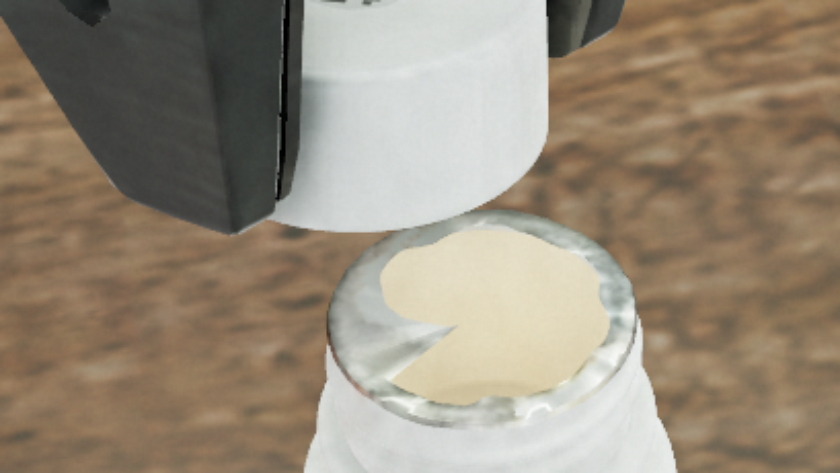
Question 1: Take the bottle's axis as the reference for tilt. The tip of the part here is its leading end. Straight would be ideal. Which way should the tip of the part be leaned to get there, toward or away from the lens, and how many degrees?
Away from the lens, 7°
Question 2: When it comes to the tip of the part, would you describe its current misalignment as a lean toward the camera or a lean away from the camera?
Toward
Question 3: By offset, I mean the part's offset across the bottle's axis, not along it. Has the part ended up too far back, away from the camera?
Yes
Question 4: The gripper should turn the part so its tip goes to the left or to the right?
So the tip goes to the right.
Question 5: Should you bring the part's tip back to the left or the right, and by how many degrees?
The right, 2°
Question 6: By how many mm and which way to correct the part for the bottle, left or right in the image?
7 mm right
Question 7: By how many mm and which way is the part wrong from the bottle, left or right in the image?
7 mm left
